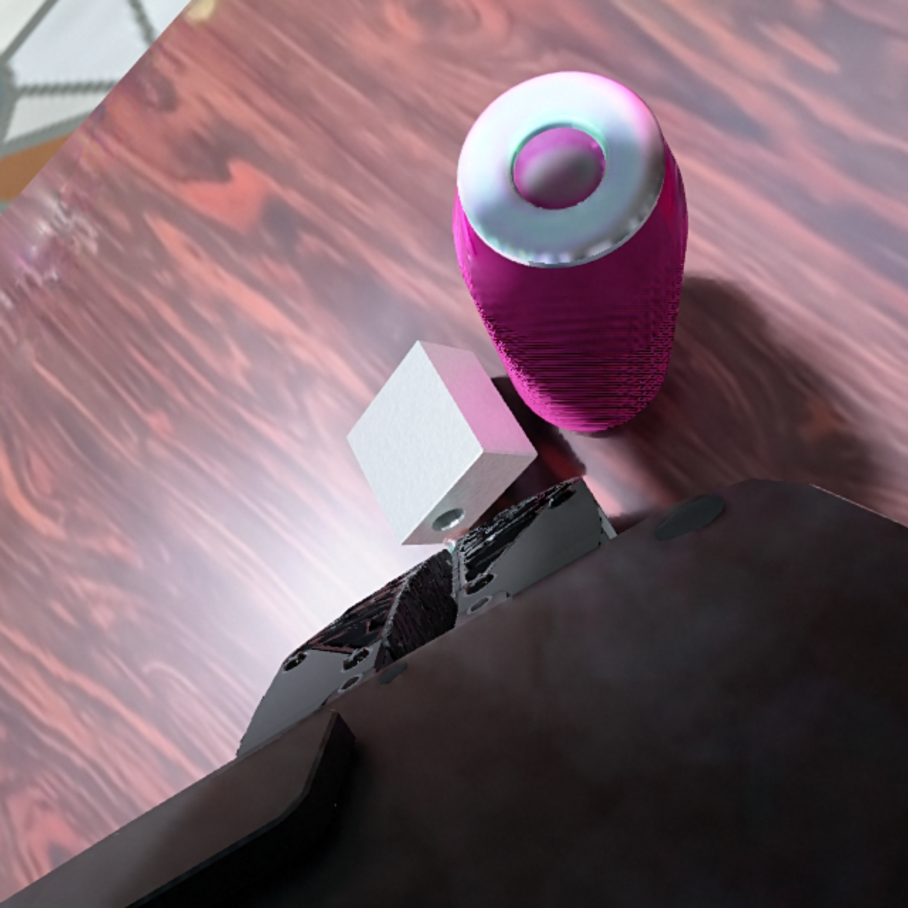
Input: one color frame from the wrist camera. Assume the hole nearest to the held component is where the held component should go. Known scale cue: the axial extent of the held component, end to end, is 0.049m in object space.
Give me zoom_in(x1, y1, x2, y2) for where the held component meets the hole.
zoom_in(370, 450, 520, 600)
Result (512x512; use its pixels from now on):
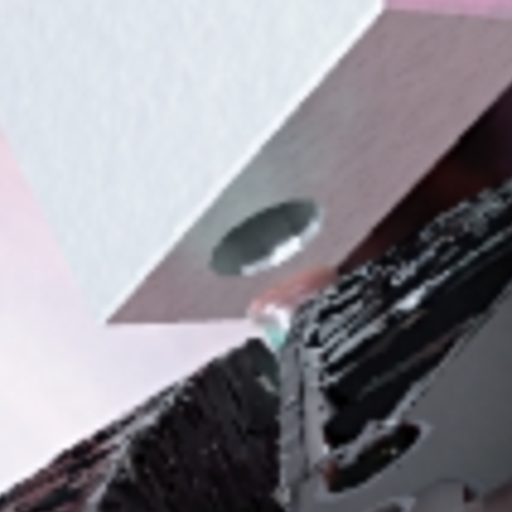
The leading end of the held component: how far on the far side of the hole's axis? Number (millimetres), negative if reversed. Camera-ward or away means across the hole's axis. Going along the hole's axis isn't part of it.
+3.0
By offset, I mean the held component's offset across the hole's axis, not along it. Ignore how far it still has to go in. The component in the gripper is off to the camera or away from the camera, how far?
Away from the camera, 3.0 mm.
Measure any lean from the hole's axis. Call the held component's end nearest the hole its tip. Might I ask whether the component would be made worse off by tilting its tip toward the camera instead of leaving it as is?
Yes
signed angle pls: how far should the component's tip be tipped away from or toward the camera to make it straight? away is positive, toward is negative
+12°
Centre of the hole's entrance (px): (267, 238)
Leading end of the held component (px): (289, 289)
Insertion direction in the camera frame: [-0.43, -0.76, 0.49]
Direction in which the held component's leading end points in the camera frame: [-0.48, -0.82, 0.30]
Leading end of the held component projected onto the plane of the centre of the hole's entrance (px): (271, 257)
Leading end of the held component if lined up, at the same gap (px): (285, 272)
